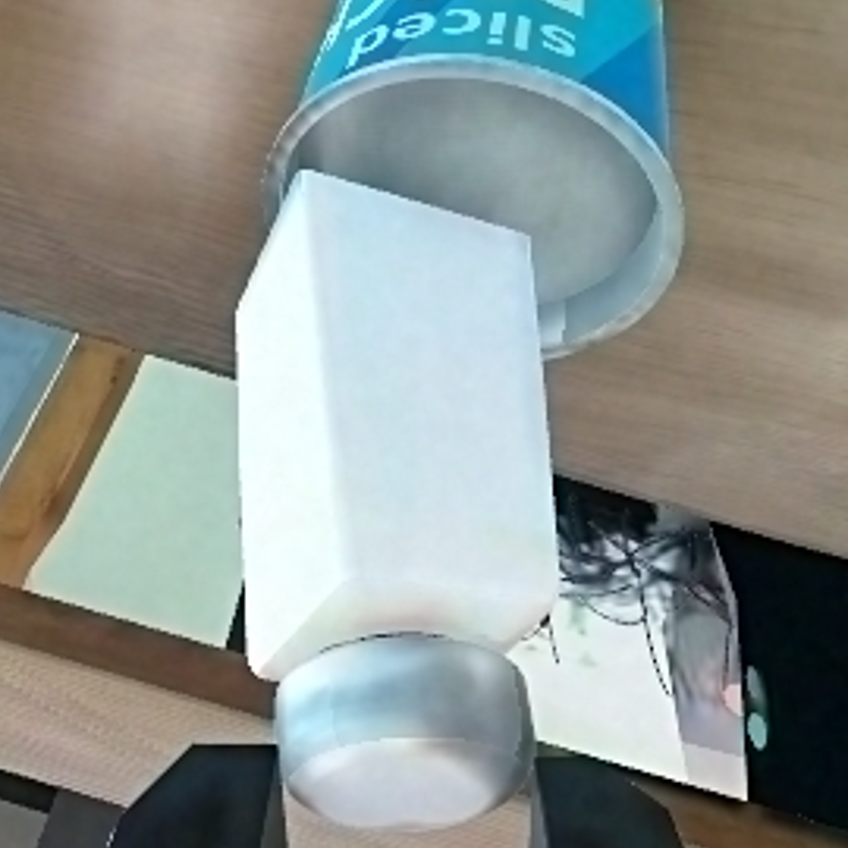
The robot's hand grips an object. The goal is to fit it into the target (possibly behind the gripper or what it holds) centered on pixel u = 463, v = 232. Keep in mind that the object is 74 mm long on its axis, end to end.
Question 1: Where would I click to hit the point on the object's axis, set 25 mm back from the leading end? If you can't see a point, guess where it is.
(384, 403)
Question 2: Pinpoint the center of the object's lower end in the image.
(374, 272)
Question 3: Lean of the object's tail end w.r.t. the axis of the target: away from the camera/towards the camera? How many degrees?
4° towards
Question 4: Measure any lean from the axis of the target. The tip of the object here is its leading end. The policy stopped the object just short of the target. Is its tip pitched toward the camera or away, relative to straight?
Its tip is pitched away from the camera.
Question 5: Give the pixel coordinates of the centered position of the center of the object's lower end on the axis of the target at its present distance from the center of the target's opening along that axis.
(455, 278)
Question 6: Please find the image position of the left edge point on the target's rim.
(279, 192)
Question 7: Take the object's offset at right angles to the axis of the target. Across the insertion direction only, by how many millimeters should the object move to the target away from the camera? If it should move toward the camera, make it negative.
-2.8 mm
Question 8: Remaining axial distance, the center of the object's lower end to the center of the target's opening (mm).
10.1 mm
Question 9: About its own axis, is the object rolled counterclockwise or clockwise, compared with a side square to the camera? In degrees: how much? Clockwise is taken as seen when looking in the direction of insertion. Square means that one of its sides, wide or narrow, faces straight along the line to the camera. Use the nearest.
27° clockwise
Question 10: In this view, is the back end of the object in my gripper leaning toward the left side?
No
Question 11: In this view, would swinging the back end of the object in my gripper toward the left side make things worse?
No
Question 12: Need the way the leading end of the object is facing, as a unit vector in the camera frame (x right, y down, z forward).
[-0.02, -0.65, 0.76]
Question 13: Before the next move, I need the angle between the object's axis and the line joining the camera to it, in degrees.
46
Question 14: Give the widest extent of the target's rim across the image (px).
387
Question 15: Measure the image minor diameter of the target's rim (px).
270
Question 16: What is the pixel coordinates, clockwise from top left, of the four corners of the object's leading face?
(300, 163), (531, 232), (436, 362), (228, 310)
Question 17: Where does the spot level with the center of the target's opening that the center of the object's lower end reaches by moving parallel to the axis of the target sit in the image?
(385, 227)
